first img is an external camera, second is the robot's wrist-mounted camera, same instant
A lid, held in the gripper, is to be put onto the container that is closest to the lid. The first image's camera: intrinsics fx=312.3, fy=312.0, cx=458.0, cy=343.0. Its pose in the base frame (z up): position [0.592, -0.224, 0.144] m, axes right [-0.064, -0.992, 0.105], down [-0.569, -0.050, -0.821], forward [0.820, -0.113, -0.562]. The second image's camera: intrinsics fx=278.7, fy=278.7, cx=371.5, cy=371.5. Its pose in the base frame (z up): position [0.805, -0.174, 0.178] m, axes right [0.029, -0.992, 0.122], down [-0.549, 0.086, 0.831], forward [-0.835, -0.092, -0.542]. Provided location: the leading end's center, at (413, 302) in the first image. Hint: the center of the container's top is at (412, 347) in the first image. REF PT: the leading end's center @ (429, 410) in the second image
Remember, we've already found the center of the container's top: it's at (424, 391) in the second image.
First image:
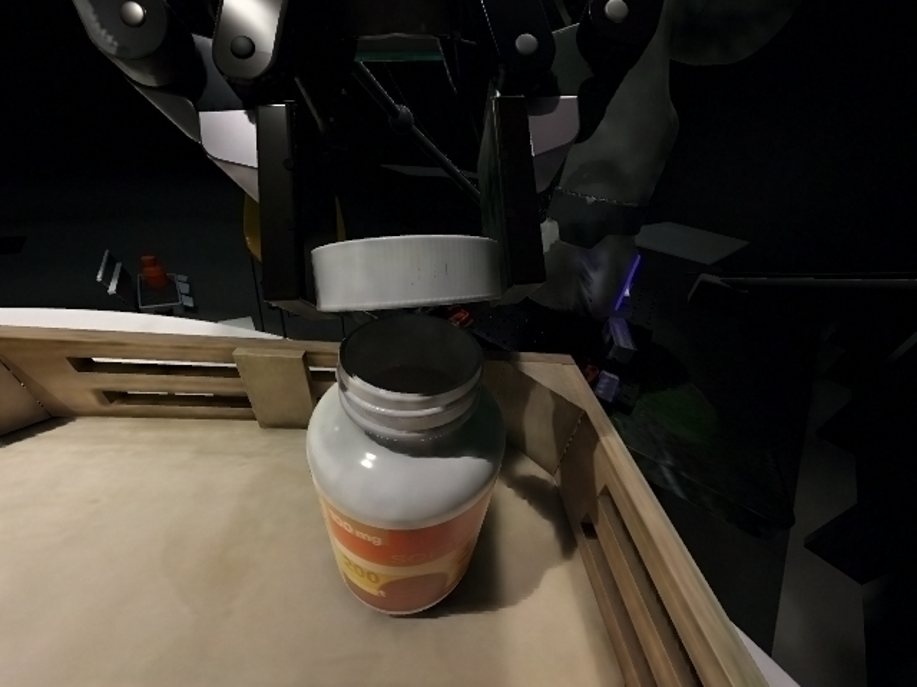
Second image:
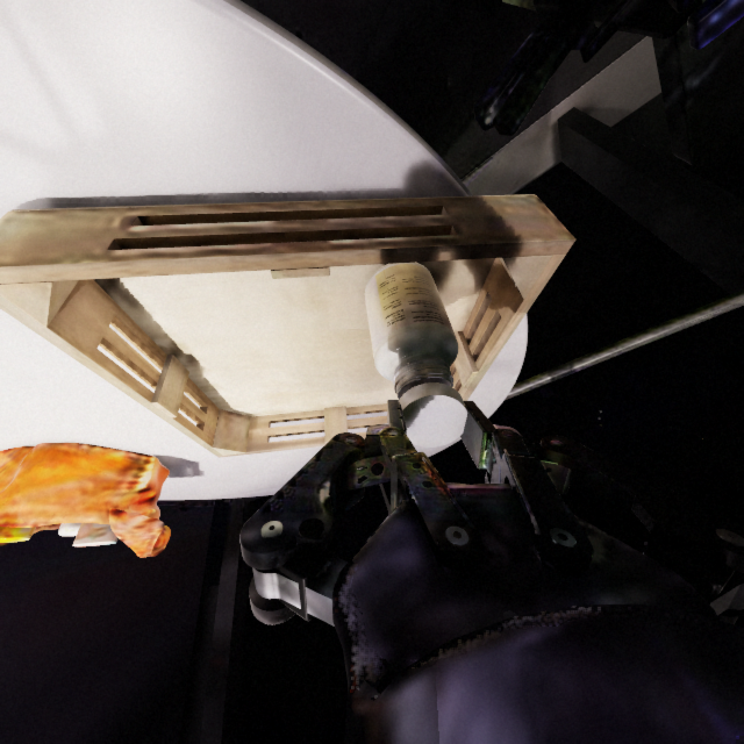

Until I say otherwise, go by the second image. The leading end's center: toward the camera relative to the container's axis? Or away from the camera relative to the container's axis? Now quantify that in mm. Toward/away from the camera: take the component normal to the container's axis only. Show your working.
The second image: leading end at (429, 410), container at (424, 391)
The first image: leading end at (413, 302), container at (412, 347)
Let g be the gap along the axis, d the offset away from the second image's camera, and s the offset to the right in the second image
s ≈ -0.1 mm
In the second image it looks 11.4 mm out along the axis: 0.89 g + 0.45 d = 11.4
In the first image it looks 10.1 mm out along the axis: 0.81 g - 0.56 d + 0.15 s = 10.1
Solving: g = 12.7 mm, d = 0.3 mm
So: 0.3 mm away

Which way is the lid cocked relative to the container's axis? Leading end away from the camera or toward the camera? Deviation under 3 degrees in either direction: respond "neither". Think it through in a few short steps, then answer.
Leading end at (429, 410)
10 mm back along its center line: (432, 421)
If it were straight, that would be at (433, 426)
The difference has a component of 2.8 px toward the camera
At about 0.63 px/mm, that's 2.8 / 0.63 = 4.4 mm
Its rear end leans asin(4.4 / 10) = 26° that way, so its leading end points away from the camera
So: away

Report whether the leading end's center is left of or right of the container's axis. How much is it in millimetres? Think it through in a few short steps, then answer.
Leading end at (429, 410), container at (424, 391)
Gap along the axis ≈ 12.6 mm
Pushed straight on, it lands at (424, 391)
Its miss has a component of 0.1 px left
Scale that way ≈ 1.64 px/mm
Offset = 0.1 / 1.64 = 0.1 mm
So: 0.1 mm left
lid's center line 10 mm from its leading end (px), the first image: (409, 256)
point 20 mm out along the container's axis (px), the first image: (414, 270)
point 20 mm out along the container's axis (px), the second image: (432, 421)
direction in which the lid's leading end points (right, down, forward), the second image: [0.01, -0.53, 0.85]
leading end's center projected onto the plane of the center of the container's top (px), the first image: (412, 348)
